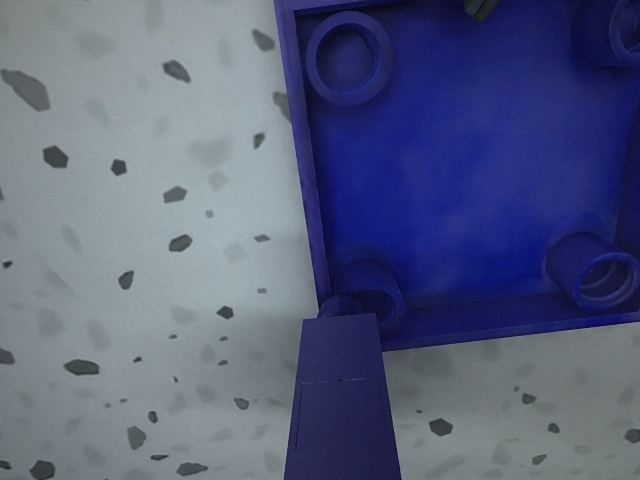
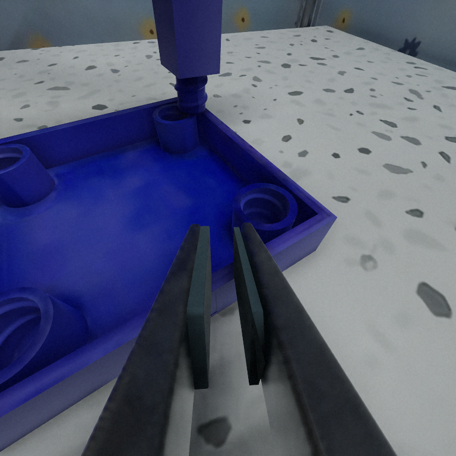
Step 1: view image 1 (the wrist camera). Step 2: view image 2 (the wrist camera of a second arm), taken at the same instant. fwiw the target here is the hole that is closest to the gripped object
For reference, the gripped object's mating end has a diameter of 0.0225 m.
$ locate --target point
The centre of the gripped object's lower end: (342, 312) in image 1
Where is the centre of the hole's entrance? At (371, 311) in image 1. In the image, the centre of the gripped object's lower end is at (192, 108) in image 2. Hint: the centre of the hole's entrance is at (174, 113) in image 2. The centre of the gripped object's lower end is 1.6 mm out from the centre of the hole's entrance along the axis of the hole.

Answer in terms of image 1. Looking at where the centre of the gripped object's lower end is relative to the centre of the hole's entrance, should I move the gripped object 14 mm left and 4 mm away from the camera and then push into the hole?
Not yet. That move goes the wrong way. Swing the gripped object's tail end 3 degrees right, pivoting on its leading end. Shift the gripped object 14 mm right and 4 mm away from the camera. Then guide it straight in.
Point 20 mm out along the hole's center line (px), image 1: (377, 336)
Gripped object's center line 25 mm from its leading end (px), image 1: (343, 345)
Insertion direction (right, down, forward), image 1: [-0.03, -0.40, 0.91]
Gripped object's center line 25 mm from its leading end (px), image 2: (189, 69)
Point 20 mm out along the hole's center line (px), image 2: (169, 83)
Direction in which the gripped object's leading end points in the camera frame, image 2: [-0.07, 0.62, 0.78]
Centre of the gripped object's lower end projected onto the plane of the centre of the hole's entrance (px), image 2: (192, 110)
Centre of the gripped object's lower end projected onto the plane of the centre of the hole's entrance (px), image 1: (341, 310)
